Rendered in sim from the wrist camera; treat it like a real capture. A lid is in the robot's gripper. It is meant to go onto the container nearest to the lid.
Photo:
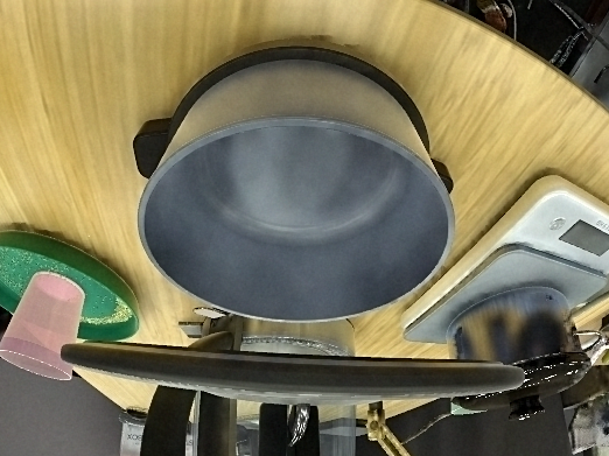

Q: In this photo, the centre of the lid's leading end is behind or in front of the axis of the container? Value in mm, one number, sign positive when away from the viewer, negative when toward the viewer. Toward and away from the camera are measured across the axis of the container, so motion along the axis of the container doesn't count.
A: -15
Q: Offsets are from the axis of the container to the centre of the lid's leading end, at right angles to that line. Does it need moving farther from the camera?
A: Yes.
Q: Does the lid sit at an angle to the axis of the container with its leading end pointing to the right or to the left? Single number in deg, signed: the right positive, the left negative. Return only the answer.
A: 2
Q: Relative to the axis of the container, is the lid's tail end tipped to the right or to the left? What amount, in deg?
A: left, 2°
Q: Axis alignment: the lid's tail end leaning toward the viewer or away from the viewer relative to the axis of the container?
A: away
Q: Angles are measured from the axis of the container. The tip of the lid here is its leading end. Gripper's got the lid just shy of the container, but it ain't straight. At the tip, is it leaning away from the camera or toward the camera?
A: Toward
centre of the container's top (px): (295, 257)
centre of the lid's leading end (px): (292, 366)
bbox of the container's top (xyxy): [136, 119, 456, 323]
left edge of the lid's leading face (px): (101, 347)
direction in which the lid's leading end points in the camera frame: [0.05, -0.96, 0.27]
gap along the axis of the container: 48 mm
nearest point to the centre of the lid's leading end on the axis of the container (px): (293, 379)
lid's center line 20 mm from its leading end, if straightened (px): (290, 436)
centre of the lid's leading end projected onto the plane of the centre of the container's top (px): (295, 233)
